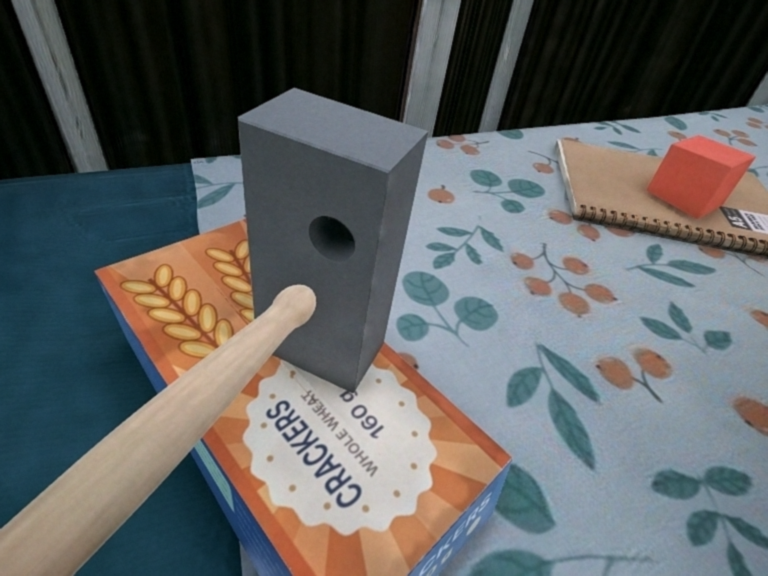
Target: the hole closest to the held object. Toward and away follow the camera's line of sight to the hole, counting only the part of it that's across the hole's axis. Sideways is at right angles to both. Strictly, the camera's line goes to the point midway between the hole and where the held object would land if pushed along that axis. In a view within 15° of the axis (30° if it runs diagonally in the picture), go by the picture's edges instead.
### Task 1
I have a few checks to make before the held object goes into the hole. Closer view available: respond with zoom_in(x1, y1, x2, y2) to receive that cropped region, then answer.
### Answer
zoom_in(200, 130, 450, 380)
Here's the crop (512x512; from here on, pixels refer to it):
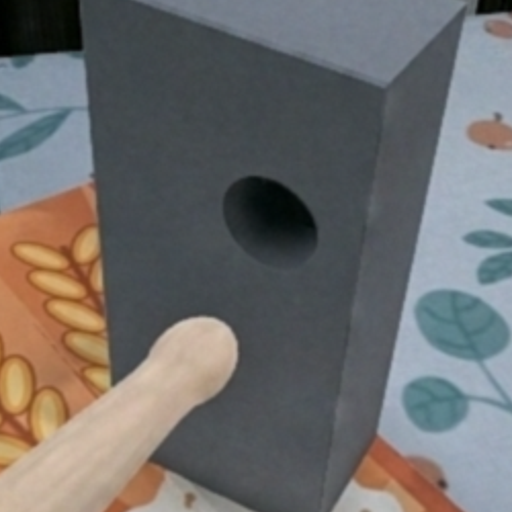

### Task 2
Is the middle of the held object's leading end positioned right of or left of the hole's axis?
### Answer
Right

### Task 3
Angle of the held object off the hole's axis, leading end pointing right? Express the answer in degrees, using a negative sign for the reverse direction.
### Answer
4

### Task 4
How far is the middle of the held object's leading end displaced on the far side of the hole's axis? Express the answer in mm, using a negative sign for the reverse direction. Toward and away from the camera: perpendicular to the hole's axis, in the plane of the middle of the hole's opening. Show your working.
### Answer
Leading end at (225, 329), hole at (269, 224)
Gap along the axis ≈ 18.5 mm
Pushed straight in, it lands at (286, 259)
Its miss has a component of 14.6 px away from the camera
Scale that way ≈ 4.54 px/mm
Offset = 14.6 / 4.54 = 3.2 mm
Answer: 3.2

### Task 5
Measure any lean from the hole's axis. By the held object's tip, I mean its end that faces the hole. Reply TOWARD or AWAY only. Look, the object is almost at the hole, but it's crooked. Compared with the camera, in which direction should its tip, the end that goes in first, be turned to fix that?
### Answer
AWAY

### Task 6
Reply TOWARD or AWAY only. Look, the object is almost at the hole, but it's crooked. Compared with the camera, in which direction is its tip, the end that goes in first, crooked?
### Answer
TOWARD

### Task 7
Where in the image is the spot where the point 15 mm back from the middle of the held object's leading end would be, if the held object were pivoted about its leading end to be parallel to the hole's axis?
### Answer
(166, 396)

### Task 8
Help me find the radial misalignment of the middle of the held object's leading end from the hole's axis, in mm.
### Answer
6.5
